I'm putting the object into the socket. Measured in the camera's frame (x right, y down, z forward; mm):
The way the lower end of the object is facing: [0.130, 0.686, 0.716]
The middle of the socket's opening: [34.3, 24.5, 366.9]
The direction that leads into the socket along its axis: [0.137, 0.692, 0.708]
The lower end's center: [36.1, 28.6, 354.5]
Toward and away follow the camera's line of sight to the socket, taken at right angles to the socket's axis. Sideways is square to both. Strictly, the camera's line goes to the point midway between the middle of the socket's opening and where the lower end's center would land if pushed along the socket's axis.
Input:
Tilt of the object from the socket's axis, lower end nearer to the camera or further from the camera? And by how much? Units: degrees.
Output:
0.6° further
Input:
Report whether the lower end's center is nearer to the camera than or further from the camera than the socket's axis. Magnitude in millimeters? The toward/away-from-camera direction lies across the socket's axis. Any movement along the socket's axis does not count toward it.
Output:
11.7 mm nearer
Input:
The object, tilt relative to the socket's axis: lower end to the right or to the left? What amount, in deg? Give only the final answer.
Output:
0.4° left
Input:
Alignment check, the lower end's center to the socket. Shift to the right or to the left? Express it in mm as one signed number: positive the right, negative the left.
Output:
-2.5
